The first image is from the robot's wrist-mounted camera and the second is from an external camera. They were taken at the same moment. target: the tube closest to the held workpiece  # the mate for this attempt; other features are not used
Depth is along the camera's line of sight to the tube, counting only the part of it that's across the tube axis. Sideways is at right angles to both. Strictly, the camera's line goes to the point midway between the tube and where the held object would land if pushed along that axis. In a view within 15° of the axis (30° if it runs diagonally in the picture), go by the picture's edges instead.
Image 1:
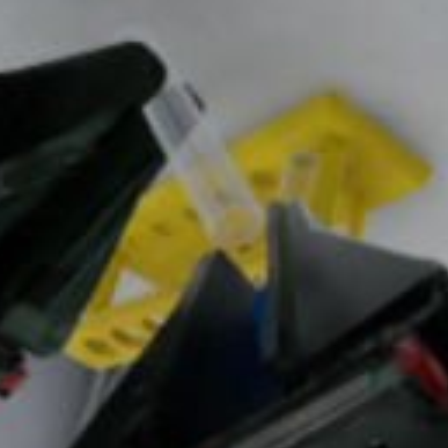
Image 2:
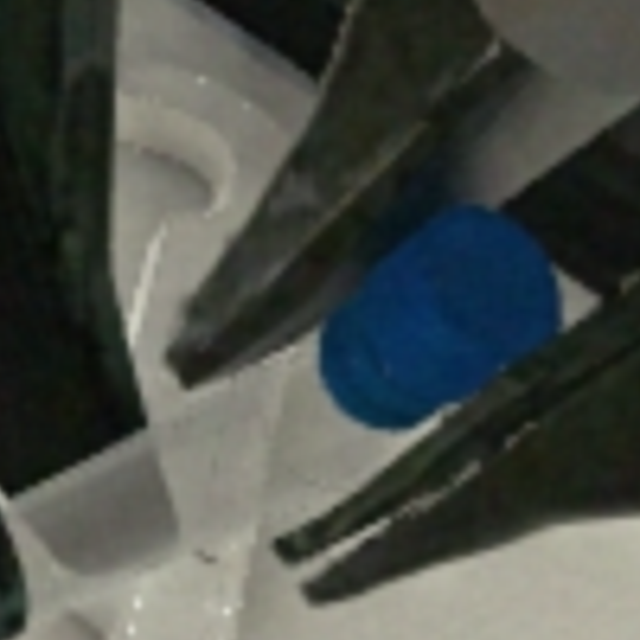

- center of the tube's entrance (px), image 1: [238, 225]
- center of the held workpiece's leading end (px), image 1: [277, 295]
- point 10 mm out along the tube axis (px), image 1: [258, 258]
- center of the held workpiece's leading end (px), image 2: [368, 373]
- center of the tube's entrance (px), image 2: [326, 417]
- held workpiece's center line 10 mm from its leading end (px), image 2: [441, 320]
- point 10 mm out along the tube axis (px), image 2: [392, 385]
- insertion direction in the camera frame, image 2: [-0.58, 0.21, 0.79]
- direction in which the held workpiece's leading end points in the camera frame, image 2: [-0.59, 0.35, 0.73]
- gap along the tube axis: 15.5 mm
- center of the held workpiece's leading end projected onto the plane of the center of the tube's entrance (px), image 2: [265, 424]
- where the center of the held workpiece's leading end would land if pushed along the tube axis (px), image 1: [246, 242]
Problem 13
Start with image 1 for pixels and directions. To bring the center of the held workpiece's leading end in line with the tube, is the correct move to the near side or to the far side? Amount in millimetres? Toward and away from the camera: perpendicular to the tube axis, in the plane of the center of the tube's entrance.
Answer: 5.9 mm to the near side
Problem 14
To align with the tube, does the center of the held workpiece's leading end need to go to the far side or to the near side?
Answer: near side
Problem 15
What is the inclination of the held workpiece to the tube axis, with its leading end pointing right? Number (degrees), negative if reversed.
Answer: 8
